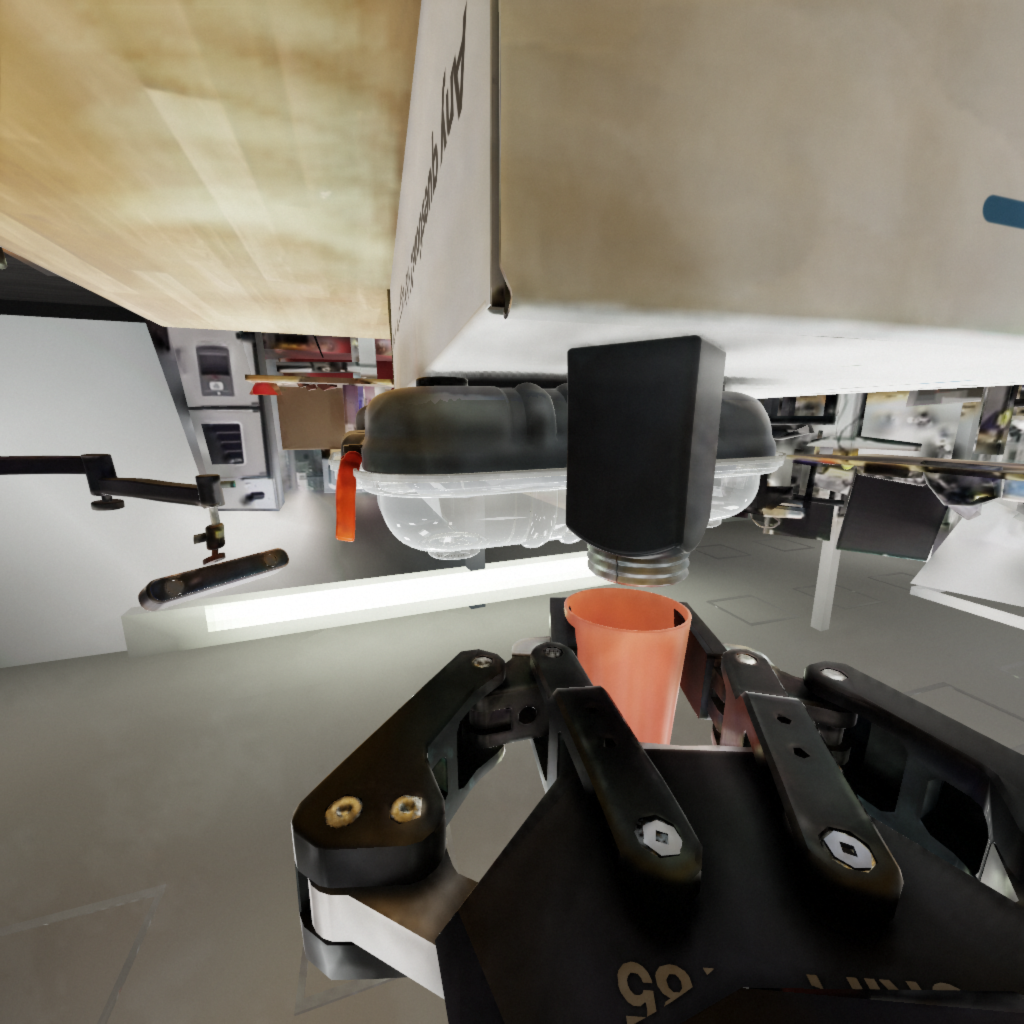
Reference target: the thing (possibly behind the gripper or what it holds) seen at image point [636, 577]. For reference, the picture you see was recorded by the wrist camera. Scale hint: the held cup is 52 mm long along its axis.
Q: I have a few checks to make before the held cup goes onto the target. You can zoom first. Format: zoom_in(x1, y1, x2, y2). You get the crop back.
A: zoom_in(480, 560, 710, 790)
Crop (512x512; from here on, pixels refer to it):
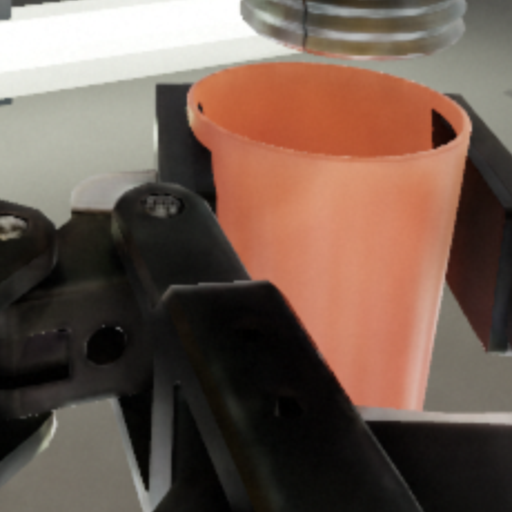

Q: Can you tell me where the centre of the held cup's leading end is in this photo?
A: [324, 101]

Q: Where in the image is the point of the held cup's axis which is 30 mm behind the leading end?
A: [317, 291]

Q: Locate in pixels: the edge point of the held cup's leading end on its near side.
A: [320, 153]

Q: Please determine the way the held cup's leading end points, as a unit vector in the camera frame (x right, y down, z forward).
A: [0.00, -0.99, -0.13]

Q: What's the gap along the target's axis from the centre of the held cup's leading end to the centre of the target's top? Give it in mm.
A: 11 mm

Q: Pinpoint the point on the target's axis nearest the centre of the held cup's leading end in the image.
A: [344, 109]

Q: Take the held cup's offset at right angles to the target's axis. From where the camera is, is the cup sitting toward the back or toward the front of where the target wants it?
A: back

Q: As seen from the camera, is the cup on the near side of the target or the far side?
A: far

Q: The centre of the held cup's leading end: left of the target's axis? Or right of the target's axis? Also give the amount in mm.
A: Left, 3 mm

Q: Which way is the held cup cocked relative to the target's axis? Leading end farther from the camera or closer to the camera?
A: Farther

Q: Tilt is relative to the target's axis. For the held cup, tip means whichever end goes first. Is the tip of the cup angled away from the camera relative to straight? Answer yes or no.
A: yes
